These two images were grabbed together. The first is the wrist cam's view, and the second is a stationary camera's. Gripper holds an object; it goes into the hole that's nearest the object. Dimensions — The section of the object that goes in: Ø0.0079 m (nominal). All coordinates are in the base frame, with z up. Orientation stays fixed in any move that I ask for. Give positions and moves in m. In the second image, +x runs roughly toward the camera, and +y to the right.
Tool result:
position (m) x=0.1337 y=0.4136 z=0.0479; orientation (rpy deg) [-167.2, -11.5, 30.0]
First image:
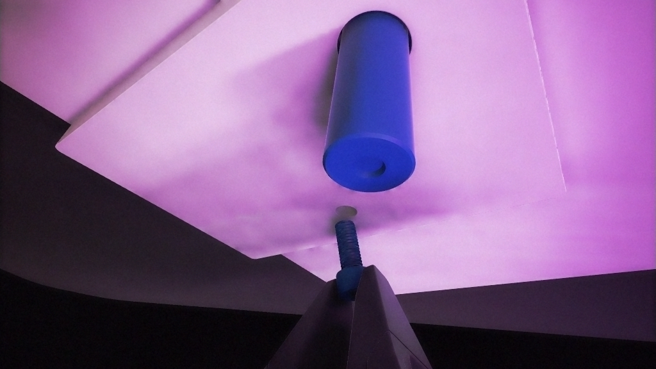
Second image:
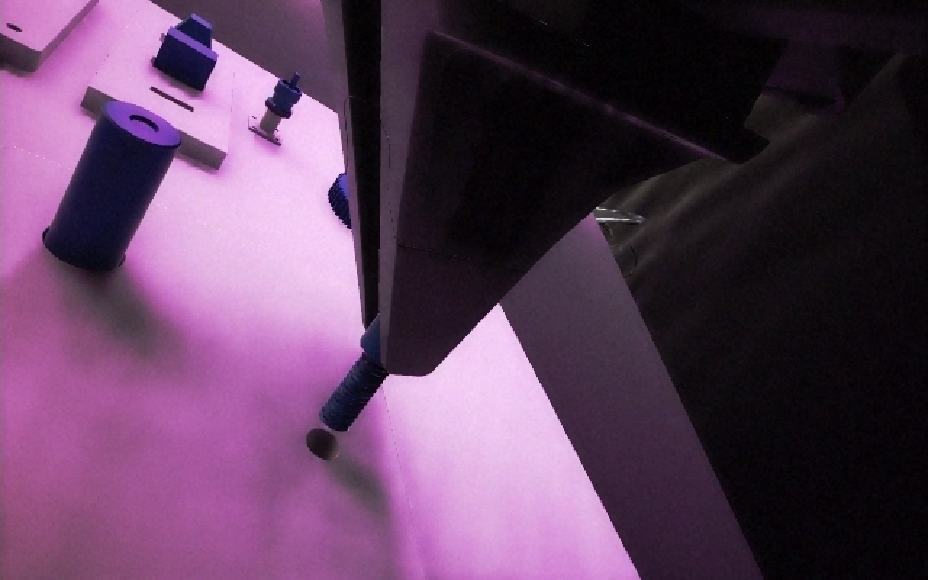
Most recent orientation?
[-167.2, -11.5, 30.0]
